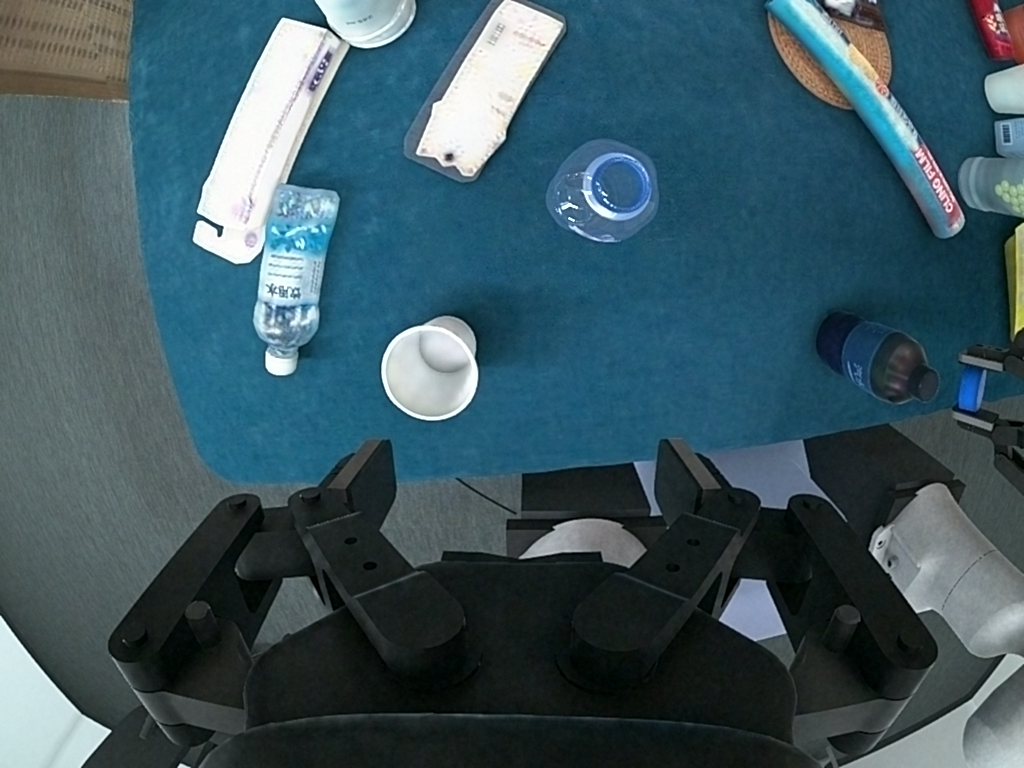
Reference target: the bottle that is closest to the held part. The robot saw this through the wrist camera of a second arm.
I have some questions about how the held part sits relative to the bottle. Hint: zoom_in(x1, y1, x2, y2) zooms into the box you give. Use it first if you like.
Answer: zoom_in(880, 290, 1000, 410)
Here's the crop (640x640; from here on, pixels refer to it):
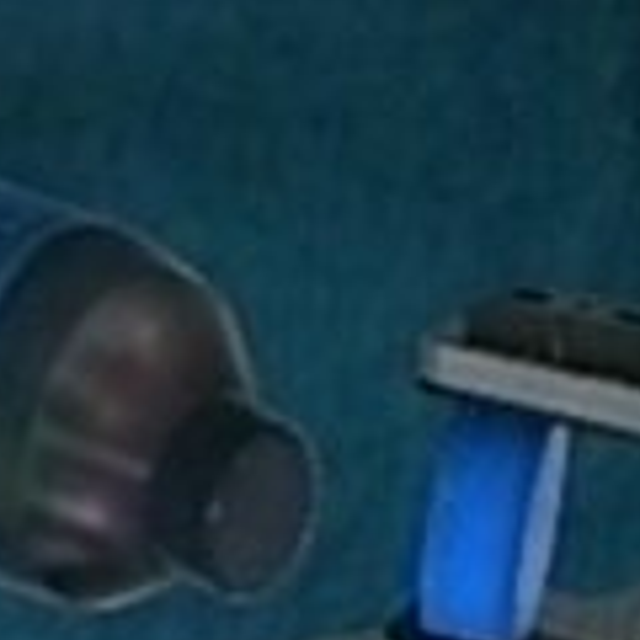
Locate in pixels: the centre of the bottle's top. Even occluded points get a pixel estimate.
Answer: [266, 516]
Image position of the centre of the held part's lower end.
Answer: [451, 506]
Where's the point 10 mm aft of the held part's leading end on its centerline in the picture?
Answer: [512, 522]
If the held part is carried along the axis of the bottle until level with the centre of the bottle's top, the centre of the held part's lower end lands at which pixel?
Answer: [289, 421]
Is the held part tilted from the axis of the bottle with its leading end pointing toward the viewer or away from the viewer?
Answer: toward
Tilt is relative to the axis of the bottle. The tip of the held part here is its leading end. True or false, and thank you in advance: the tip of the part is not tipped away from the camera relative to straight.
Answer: True
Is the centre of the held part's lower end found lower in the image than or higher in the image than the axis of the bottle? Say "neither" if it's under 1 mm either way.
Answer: higher
